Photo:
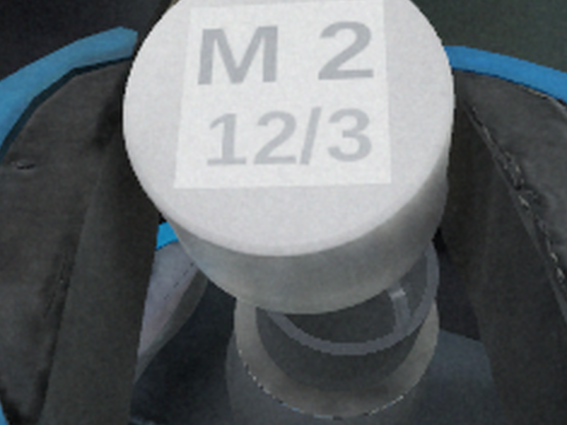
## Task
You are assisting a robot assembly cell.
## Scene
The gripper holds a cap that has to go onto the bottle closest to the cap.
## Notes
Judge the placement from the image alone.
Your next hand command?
Swing the cap's top 6.3° right and 10.9° to the far side, pivoting on its lower end. Shift the cap 8.6 mm right and 3.3 mm to the far side. Then slide it straight on.
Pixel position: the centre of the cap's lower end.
[306, 175]
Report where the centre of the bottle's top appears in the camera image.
[347, 267]
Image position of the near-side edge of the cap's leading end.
[289, 313]
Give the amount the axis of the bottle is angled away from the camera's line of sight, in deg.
25.4°
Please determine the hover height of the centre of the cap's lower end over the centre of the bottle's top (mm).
36.5 mm
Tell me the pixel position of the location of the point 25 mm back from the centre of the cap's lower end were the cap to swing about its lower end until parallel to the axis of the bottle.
[313, 66]
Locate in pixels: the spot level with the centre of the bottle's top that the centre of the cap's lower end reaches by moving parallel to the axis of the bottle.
[299, 277]
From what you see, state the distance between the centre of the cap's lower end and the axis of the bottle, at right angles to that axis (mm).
9.2 mm
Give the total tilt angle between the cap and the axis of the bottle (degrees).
12.6°
